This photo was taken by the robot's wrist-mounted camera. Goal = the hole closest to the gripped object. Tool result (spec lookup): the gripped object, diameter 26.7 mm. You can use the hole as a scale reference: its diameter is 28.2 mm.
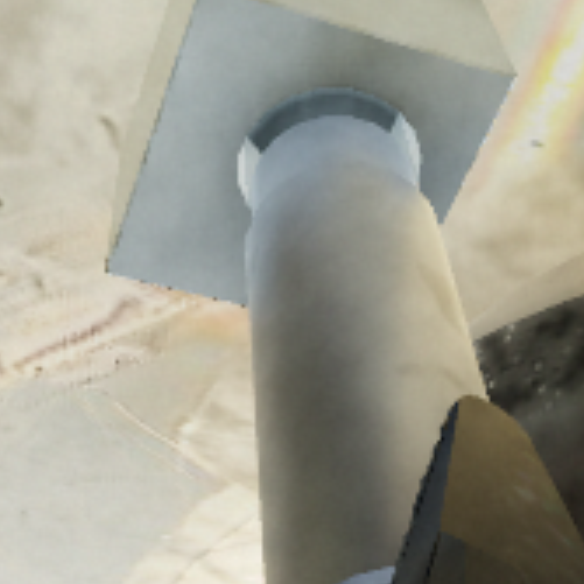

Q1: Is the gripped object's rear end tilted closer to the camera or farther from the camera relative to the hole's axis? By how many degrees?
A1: Farther, 1°

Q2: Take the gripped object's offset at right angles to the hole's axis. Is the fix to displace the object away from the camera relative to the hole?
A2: Yes
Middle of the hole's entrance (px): [329, 168]
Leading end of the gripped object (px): [332, 184]
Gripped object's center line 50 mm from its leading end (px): [374, 433]
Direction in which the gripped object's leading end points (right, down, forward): [-0.07, -0.56, 0.82]
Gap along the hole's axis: 7.8 mm
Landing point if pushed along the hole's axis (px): [328, 157]
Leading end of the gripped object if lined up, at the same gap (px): [334, 196]
